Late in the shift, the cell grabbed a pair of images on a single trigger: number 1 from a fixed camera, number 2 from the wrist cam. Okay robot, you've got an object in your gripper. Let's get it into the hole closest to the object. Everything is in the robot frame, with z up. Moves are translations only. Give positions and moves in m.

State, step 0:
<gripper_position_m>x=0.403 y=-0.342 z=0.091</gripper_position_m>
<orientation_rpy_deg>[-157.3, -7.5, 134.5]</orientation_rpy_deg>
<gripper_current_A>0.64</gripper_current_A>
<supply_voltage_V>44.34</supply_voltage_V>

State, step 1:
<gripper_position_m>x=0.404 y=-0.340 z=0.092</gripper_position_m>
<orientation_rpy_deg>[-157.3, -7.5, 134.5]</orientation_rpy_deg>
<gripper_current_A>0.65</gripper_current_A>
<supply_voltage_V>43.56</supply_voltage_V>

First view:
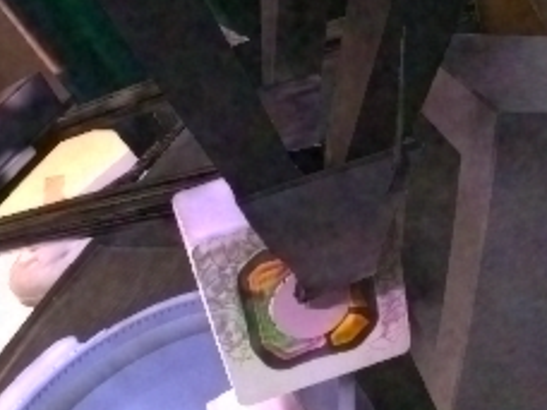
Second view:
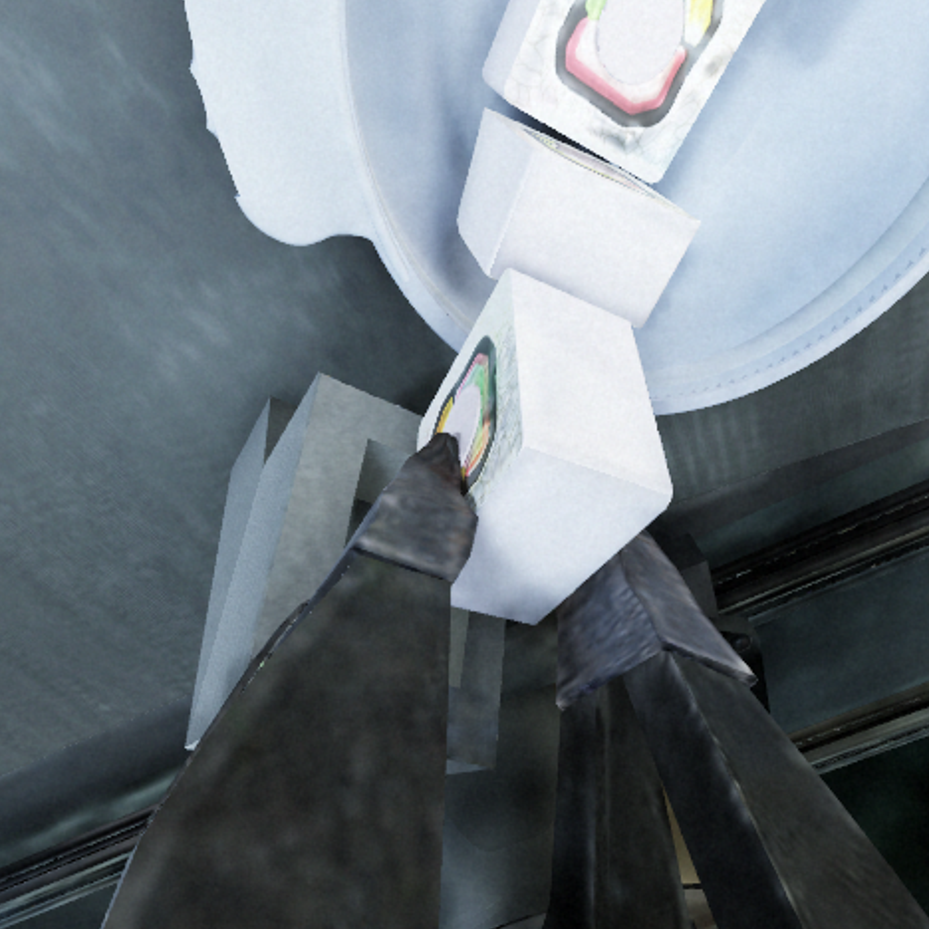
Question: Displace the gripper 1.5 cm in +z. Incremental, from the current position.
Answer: x=0.000 y=0.000 z=0.015
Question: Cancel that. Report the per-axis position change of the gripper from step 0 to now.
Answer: x=0.001 y=0.002 z=0.001
